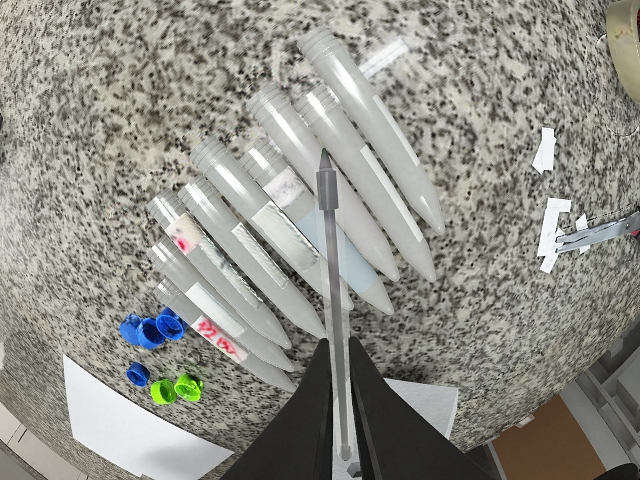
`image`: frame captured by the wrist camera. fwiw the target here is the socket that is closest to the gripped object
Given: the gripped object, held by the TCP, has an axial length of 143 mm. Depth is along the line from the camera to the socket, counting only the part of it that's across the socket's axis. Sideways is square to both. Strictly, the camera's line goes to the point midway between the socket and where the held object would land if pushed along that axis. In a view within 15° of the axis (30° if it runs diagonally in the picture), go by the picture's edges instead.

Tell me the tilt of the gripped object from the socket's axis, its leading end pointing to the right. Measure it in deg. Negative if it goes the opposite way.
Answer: -12
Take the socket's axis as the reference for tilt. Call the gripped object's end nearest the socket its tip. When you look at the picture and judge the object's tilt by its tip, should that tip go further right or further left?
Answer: The tip should go further right.
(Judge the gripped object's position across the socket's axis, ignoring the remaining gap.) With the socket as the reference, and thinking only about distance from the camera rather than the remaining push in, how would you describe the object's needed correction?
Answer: Closer to the camera
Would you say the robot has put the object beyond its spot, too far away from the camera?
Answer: Yes
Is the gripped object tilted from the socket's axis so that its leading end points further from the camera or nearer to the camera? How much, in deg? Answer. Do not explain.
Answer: Nearer, 2°
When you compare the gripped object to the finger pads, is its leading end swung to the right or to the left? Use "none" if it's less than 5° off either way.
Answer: none
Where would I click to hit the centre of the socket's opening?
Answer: (356, 469)
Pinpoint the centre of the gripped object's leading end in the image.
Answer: (345, 456)
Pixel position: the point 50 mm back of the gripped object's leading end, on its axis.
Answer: (342, 394)
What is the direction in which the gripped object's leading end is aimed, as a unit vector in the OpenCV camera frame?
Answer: [0.08, 0.96, 0.27]
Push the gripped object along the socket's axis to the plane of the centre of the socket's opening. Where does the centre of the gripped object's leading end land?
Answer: (351, 465)
